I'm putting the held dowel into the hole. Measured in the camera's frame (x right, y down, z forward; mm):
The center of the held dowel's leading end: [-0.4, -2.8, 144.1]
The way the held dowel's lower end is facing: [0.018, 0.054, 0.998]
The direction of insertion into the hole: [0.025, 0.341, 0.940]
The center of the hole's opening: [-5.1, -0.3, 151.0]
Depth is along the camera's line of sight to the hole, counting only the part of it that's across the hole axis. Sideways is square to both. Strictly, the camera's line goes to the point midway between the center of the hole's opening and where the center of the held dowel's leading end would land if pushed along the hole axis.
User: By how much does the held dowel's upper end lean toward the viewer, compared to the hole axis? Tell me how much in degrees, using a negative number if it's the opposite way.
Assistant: 17
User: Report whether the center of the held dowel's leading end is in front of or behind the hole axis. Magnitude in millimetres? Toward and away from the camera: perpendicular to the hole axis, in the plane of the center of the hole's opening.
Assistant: In front, 0.7 mm
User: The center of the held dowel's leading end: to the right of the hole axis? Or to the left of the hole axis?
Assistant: Right
